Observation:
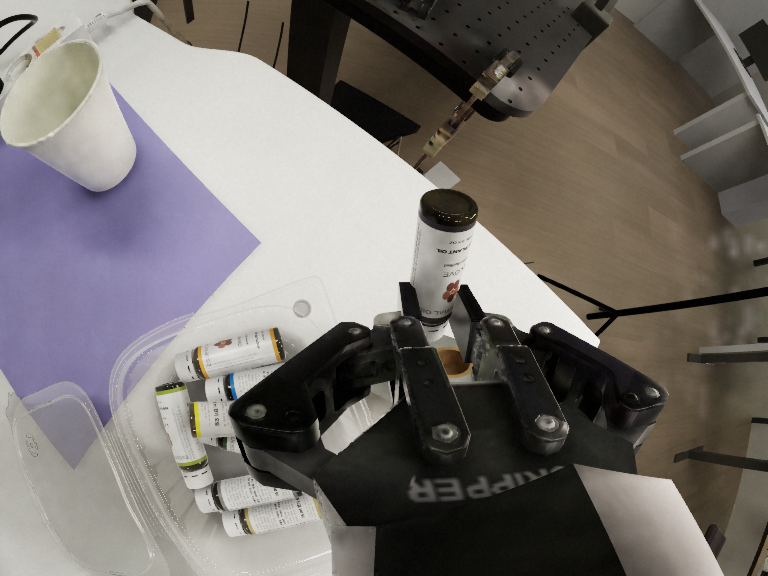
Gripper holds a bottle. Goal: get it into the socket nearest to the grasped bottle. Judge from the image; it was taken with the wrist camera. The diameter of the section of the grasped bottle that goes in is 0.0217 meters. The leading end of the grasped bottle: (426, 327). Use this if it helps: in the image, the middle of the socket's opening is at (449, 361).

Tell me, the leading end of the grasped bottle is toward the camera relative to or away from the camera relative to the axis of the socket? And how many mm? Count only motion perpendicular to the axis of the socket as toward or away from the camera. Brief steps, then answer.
Leading end at (426, 327), socket at (449, 361)
Gap along the axis ≈ 27.3 mm
Pushed straight in, it lands at (424, 366)
Its miss has a component of 5.7 px toward the camera
Scale that way ≈ 1.06 px/mm
Offset = 5.7 / 1.06 = 5.4 mm
Answer: toward, 5.4 mm
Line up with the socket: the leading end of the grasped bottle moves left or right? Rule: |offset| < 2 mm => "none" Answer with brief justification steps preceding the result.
Leading end at (426, 327), socket at (449, 361)
Gap along the axis ≈ 27.3 mm
Pushed straight in, it lands at (424, 366)
Its miss has a component of 24.9 px left
Scale that way ≈ 1.69 px/mm
Offset = 24.9 / 1.69 = 14.7 mm
Answer: right
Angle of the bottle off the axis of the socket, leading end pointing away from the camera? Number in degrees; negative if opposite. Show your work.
If it were straight, the bottle would be seen about 57° from end-on
It's seen about 39° from end-on
Its back end leans 57 - 39 = 18° toward the camera, so its leading end points away from the camera
Answer: 18
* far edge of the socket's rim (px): (450, 349)
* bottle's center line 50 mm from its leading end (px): (439, 256)
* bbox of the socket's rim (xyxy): [429, 349, 470, 375]
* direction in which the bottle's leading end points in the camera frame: [-0.04, 0.70, 0.71]
